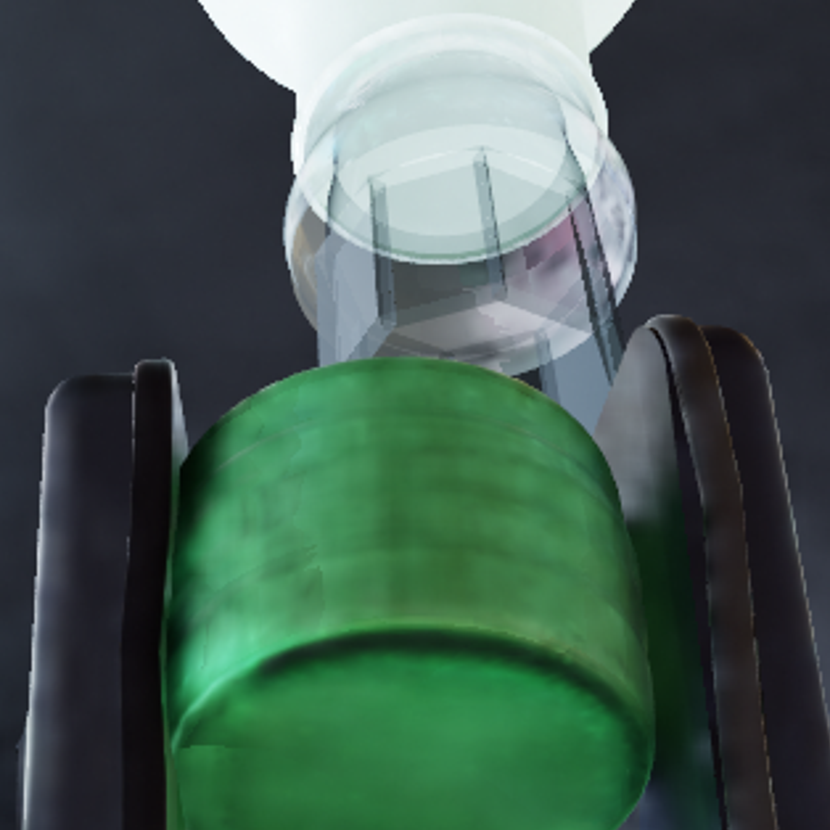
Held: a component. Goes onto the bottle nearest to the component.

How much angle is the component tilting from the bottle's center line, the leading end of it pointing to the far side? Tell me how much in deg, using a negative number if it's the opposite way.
+3
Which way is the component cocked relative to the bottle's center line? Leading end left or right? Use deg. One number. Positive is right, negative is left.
0
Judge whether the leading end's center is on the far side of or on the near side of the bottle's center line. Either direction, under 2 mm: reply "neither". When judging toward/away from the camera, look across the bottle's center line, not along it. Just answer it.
near side
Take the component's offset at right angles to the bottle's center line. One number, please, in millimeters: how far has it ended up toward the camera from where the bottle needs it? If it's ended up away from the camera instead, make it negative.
+9.5 mm
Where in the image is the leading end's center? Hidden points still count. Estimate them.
(389, 514)
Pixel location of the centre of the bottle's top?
(479, 403)
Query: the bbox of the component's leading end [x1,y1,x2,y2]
[165, 345, 615, 657]
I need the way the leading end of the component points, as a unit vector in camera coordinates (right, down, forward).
[0.00, -0.66, 0.75]
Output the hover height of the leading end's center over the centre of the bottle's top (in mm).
16.8 mm
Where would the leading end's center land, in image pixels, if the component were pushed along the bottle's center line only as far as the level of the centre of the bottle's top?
(374, 309)
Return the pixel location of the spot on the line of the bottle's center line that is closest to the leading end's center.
(505, 608)
